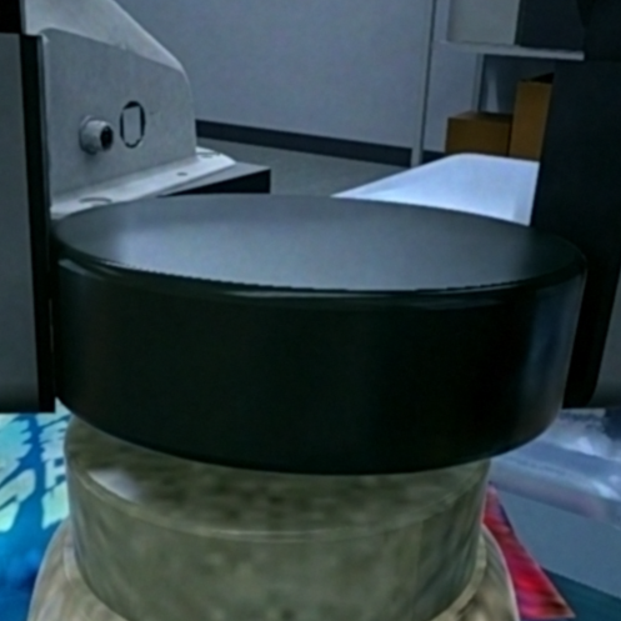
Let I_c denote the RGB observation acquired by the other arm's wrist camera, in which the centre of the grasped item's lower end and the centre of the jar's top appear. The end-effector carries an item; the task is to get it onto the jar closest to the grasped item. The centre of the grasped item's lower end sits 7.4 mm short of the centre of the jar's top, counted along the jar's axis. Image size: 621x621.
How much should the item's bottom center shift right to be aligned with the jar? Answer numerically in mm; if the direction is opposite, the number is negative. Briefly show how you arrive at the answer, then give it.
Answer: Bottom at [302, 382], jar at [276, 424]
Gap along the axis ≈ 7.4 mm
Pushed straight on, it lands at [300, 437]
Its miss has a component of 24.7 px right
Scale that way ≈ 7.87 px/mm
Offset = 24.7 / 7.87 = 3.1 mm
Final answer: -3.1
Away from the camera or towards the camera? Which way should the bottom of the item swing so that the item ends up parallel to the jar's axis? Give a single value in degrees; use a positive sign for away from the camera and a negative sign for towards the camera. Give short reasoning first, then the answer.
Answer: If it were straight, the item would be seen about 67° from end-on
It's seen about 72° from end-on
Its top leans 72 - 67 = 5° away from the camera, so its bottom points towards the camera
Final answer: 5
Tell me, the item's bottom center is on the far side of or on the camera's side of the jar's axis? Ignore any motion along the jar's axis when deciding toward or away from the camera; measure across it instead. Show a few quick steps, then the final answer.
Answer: Bottom at [302, 382], jar at [276, 424]
Gap along the axis ≈ 7.4 mm
Pushed straight on, it lands at [300, 437]
Its miss has a component of 12.3 px towards the camera
Scale that way ≈ 3.38 px/mm
Offset = 12.3 / 3.38 = 3.6 mm
Final answer: camera's side
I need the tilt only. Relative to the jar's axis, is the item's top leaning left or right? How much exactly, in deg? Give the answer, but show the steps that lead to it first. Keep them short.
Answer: Bottom at [302, 382]
10 mm back along its center line: [308, 300]
If it were straight, that would be at [305, 301]
The difference has a component of 2.6 px right
At about 8.58 px/mm, that's 2.6 / 8.58 = 0.3 mm
Its top leans asin(0.3 / 10) = 2° that way, so its bottom points left
Final answer: 2 deg right
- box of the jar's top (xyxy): [61, 348, 494, 531]
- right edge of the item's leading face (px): [553, 395]
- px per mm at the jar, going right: 7.8
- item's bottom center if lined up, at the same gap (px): [277, 370]
